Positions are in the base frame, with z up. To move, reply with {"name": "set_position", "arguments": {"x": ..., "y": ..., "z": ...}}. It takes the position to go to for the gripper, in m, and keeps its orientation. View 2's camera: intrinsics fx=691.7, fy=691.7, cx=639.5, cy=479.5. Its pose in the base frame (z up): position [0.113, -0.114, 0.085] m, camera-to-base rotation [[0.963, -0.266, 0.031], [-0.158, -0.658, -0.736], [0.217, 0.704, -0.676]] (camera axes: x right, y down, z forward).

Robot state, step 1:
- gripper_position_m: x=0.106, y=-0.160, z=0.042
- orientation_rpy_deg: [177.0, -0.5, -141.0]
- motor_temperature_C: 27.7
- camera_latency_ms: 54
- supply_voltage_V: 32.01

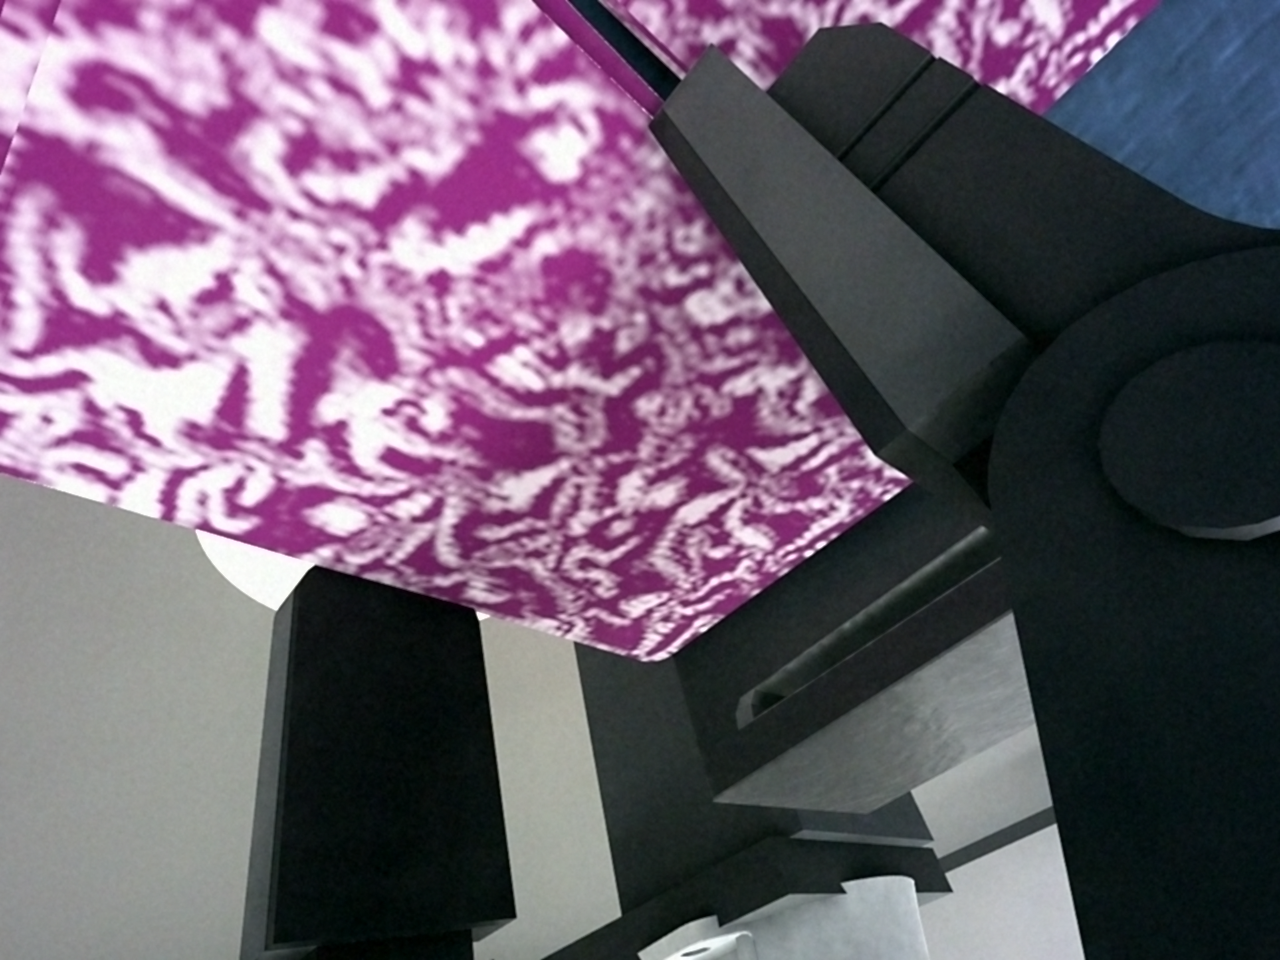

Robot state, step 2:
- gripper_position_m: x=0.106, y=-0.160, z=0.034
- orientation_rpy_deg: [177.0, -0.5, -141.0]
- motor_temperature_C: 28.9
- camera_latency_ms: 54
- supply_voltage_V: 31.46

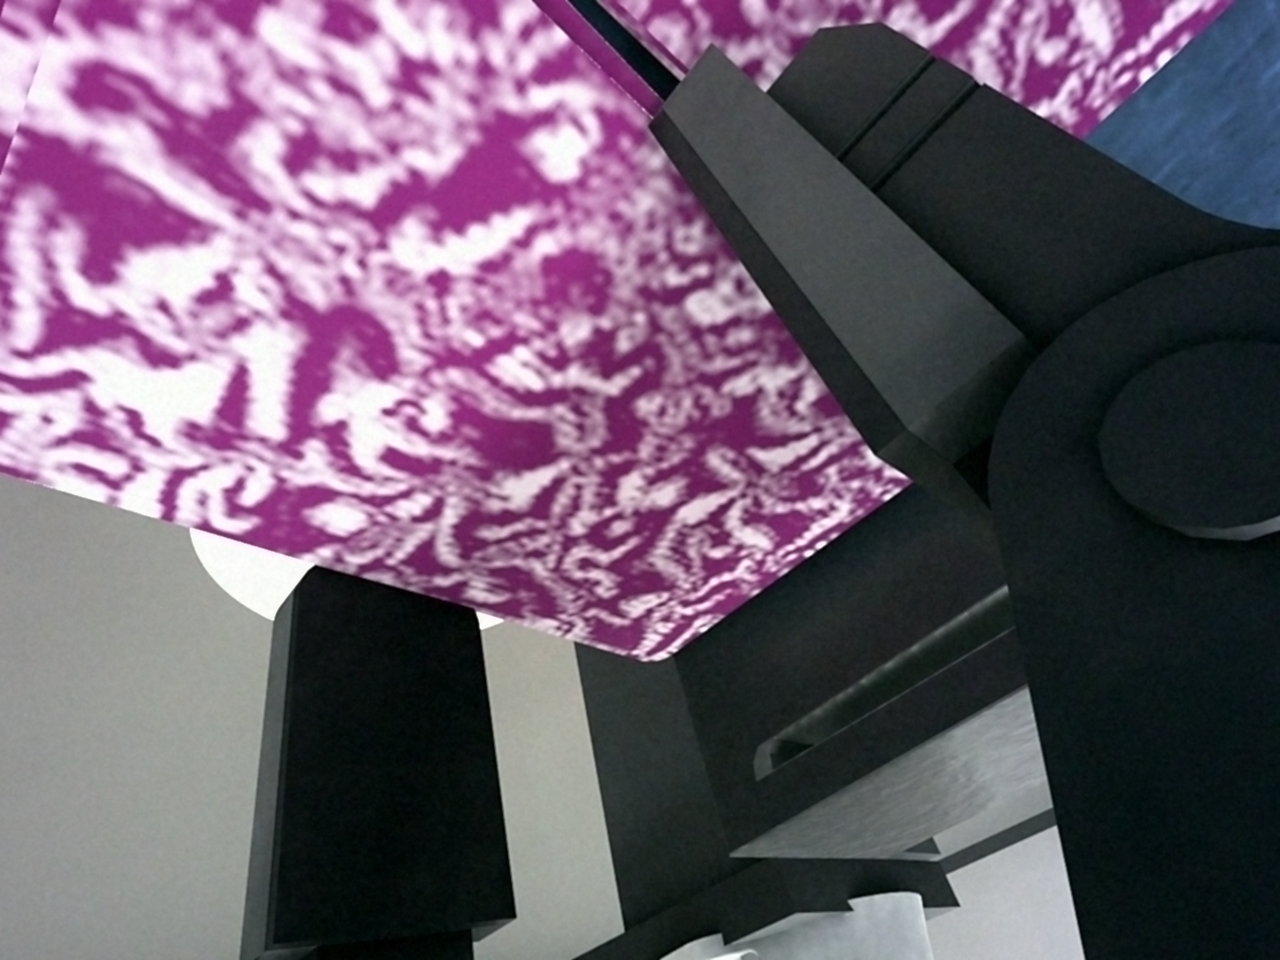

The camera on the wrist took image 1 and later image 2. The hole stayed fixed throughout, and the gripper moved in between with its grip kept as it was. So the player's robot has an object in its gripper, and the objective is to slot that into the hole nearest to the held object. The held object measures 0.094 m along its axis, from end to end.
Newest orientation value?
[177.0, -0.5, -141.0]

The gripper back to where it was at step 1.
{"name": "set_position", "arguments": {"x": 0.106, "y": -0.160, "z": 0.042}}
